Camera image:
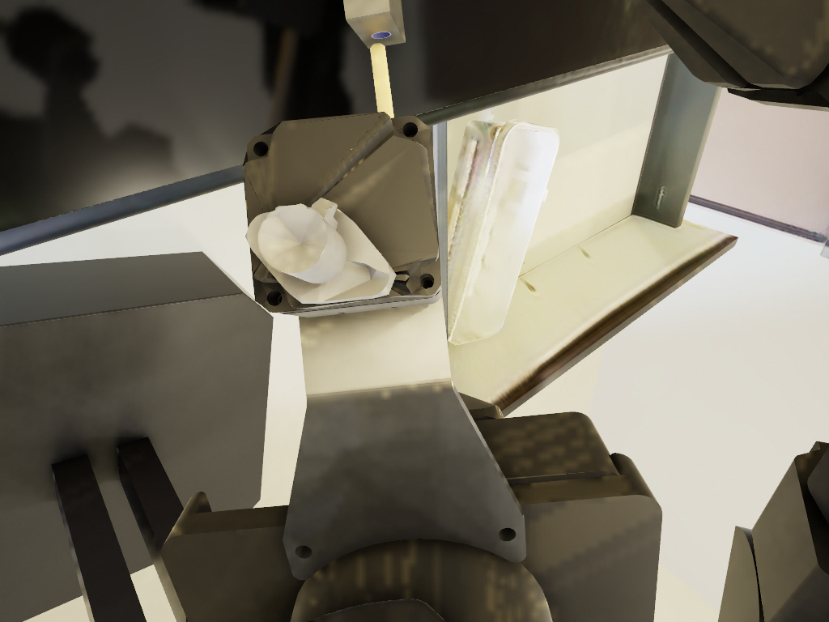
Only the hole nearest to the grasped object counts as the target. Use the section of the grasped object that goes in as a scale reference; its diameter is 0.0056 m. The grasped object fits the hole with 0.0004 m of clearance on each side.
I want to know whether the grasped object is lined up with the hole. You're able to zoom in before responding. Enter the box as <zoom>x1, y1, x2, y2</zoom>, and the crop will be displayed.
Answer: <zoom>330, 10, 440, 120</zoom>
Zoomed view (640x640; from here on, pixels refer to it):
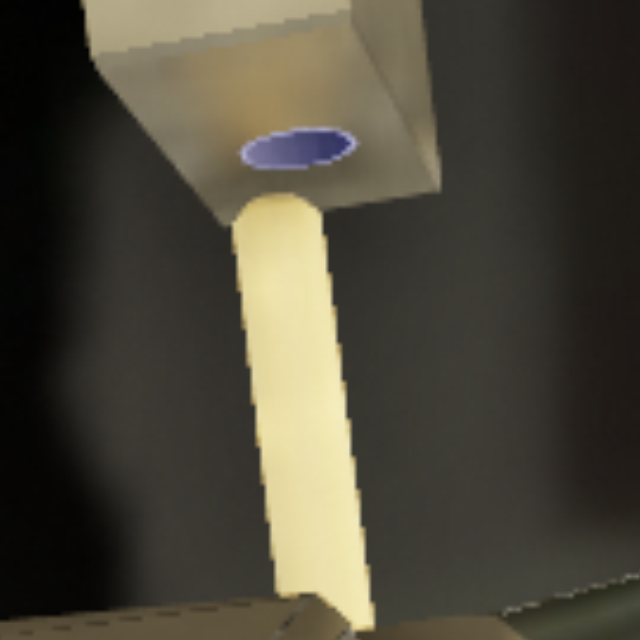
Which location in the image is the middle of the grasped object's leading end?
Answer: (274,203)
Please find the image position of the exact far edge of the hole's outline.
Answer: (300,166)
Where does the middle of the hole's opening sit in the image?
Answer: (298,149)
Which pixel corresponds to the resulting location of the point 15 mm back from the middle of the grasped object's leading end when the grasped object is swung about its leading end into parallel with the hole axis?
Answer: (306,461)
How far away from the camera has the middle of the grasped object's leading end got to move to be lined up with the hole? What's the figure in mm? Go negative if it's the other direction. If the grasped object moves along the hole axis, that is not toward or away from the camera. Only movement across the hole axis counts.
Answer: -3.3
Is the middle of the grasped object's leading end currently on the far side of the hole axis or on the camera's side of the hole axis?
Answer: far side
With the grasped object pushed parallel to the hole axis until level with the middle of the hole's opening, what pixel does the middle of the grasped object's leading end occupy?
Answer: (270,170)
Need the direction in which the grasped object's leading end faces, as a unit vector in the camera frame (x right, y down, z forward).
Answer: [-0.12, -0.97, -0.20]
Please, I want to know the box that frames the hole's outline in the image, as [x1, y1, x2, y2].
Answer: [246, 130, 349, 167]
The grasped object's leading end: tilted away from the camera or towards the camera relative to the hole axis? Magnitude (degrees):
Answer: away, 0.4°
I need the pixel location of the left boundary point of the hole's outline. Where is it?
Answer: (245,155)
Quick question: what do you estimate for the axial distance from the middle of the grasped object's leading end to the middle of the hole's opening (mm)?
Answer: 1.9 mm
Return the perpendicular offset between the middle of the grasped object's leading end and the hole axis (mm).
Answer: 3.8 mm
